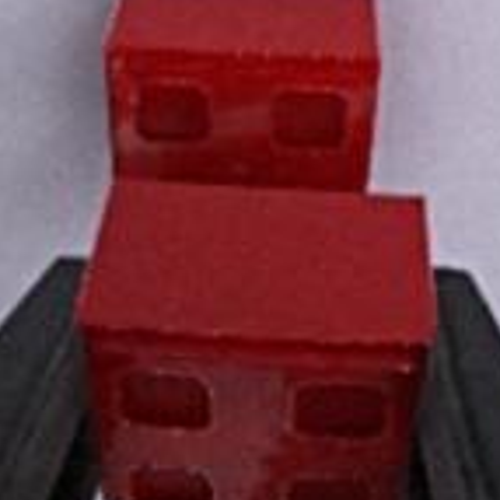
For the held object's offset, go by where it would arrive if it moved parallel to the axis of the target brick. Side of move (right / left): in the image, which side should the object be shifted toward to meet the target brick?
Left
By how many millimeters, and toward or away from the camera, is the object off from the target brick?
3.1 mm away from the camera.
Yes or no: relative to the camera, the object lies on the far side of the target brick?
Yes
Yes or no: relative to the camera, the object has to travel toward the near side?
Yes
